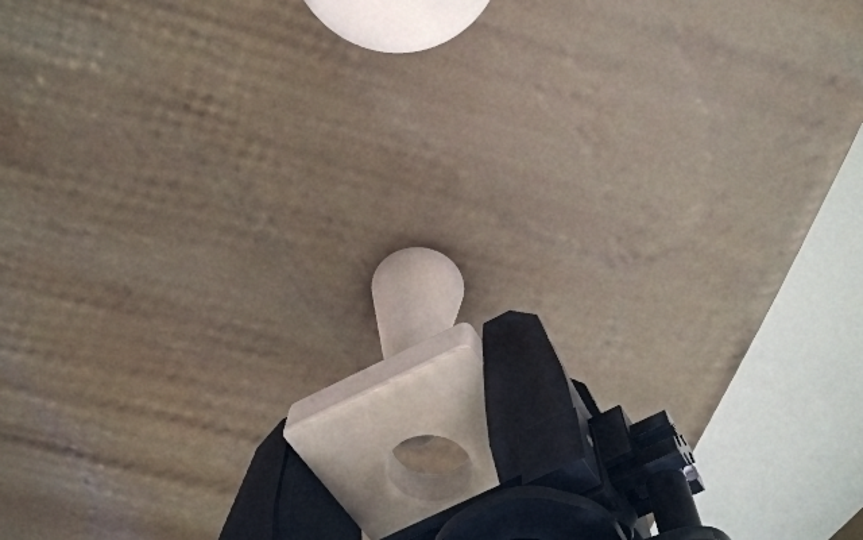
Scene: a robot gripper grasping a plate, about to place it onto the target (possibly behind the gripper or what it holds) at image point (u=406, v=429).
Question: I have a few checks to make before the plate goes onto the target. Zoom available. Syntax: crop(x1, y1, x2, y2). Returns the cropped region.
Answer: crop(260, 60, 740, 540)
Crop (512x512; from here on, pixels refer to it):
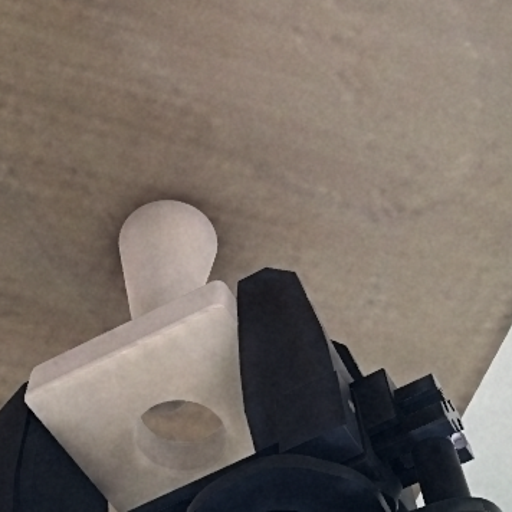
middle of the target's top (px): (156, 393)
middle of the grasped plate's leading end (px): (184, 404)
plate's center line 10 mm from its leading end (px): (182, 437)
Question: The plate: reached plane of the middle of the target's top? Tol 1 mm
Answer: yes
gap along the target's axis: 0.9 mm
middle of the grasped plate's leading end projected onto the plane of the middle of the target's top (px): (184, 401)
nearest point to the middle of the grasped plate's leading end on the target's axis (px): (155, 396)
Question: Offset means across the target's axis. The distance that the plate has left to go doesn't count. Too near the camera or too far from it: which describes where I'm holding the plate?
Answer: Too far from it.
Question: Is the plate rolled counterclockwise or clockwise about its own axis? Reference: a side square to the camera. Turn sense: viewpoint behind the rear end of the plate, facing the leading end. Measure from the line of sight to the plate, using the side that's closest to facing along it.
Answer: counterclockwise
